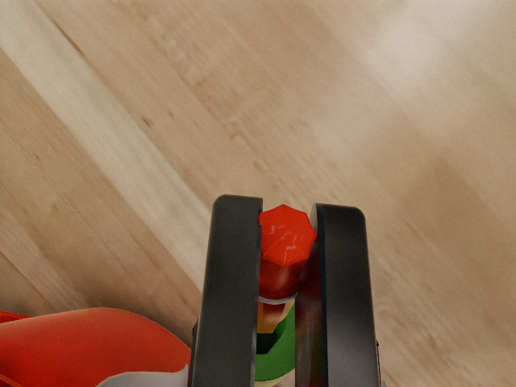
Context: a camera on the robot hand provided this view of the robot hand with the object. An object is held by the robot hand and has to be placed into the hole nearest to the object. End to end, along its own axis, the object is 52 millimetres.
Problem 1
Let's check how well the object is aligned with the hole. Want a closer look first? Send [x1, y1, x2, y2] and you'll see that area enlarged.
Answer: [180, 200, 360, 380]
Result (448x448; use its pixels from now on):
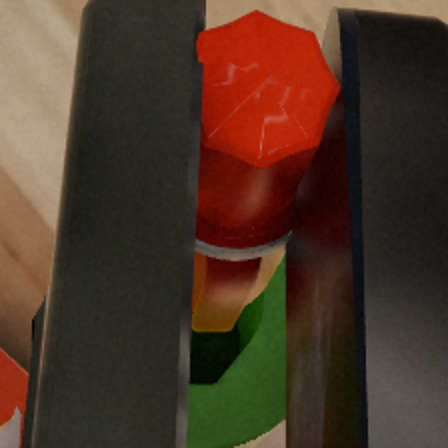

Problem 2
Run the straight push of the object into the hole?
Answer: Yes. It's lined up and straight, so slide it straight in.
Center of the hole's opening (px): (196, 307)
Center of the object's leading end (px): (210, 256)
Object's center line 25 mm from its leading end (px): (228, 199)
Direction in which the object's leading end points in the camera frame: [-0.04, 0.33, 0.94]
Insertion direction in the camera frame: [-0.05, 0.35, 0.93]

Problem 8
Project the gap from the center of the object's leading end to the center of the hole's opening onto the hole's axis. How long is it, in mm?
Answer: Hard to tell when looking along the axis: probably 22 to 39 mm. A side view would settle it.
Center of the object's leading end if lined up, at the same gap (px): (211, 258)
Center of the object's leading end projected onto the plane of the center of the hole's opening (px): (195, 305)
